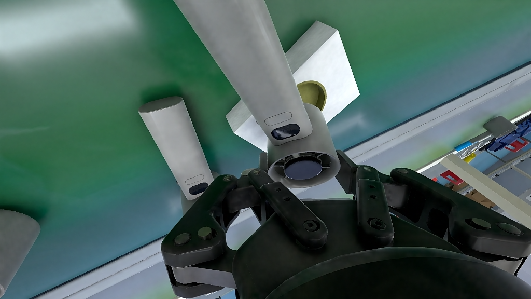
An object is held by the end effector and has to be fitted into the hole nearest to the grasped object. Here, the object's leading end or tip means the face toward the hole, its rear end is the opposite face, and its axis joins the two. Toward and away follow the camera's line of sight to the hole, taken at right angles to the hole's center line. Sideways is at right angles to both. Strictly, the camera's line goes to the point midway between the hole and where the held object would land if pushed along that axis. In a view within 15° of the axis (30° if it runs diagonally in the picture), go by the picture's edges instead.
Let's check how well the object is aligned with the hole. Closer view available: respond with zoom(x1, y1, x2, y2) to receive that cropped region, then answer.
zoom(200, 50, 380, 230)
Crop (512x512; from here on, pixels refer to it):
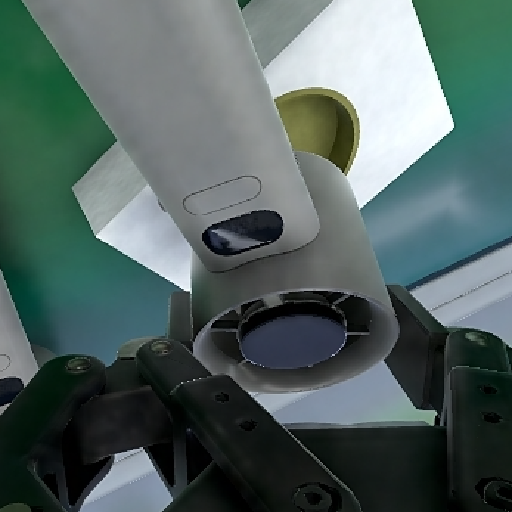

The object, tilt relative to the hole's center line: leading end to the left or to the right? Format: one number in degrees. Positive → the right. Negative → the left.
21

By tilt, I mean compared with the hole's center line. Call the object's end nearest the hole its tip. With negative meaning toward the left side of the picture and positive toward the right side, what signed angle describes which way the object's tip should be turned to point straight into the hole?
-21°
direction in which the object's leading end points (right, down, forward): [-0.03, -0.79, 0.61]
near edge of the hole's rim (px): [248, 124]
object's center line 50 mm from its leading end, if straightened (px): [358, 316]
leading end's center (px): [270, 212]
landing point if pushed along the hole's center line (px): [249, 188]

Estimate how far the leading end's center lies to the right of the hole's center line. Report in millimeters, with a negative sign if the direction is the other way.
-13.7

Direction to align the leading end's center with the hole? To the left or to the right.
right
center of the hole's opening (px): [286, 170]
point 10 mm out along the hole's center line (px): [300, 185]
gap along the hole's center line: 14.8 mm
